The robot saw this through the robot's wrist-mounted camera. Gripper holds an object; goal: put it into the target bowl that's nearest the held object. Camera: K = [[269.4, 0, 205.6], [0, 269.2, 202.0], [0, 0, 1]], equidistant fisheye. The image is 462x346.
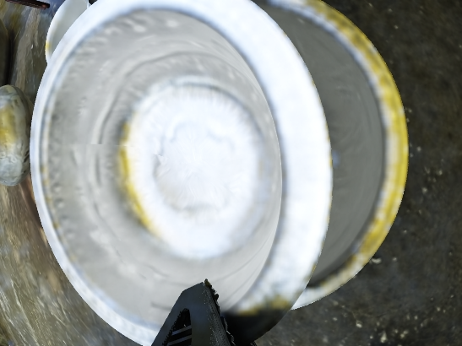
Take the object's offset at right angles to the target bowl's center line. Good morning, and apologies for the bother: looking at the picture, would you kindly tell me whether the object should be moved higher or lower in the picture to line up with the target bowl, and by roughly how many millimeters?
Higher, by 8.6 mm

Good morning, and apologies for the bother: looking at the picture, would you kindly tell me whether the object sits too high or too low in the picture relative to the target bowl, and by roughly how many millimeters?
Too low, by 8.6 mm

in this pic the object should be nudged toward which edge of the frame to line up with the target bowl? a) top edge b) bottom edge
a

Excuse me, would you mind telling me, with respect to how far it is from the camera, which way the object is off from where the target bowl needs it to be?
Too far from the camera

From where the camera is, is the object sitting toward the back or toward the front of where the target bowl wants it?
back

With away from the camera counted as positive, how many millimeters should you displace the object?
-12.3 mm
